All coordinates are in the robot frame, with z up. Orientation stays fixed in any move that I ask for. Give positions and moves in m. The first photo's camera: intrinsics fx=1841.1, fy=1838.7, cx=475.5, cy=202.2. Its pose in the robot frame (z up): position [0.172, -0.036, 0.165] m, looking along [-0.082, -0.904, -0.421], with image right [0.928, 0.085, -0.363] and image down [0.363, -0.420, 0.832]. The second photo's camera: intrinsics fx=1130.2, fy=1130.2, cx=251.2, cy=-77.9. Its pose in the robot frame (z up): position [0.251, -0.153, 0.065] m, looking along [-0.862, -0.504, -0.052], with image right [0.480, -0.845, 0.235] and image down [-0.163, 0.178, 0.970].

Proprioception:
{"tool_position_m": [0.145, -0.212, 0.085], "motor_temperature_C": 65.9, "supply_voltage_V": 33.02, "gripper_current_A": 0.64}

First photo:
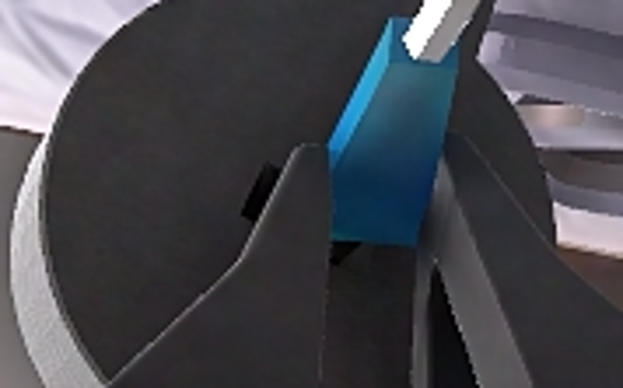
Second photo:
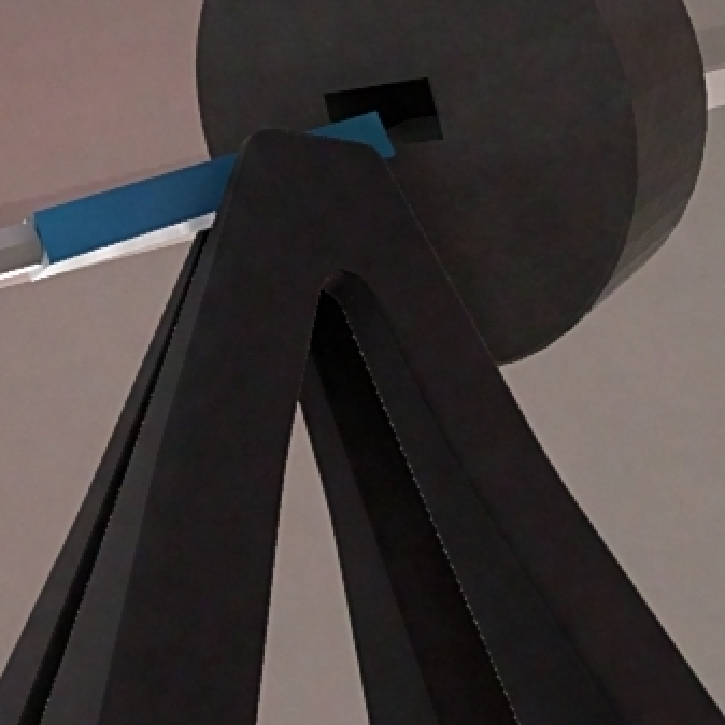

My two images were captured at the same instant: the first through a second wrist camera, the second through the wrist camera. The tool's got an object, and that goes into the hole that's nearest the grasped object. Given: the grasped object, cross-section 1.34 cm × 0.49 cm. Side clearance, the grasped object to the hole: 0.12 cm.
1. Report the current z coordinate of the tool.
0.085

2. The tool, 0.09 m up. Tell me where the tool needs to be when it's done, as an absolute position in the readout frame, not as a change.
[0.145, -0.212, 0.175]

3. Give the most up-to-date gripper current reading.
0.64 A

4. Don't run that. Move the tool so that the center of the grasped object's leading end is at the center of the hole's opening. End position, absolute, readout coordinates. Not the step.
[0.139, -0.220, 0.083]
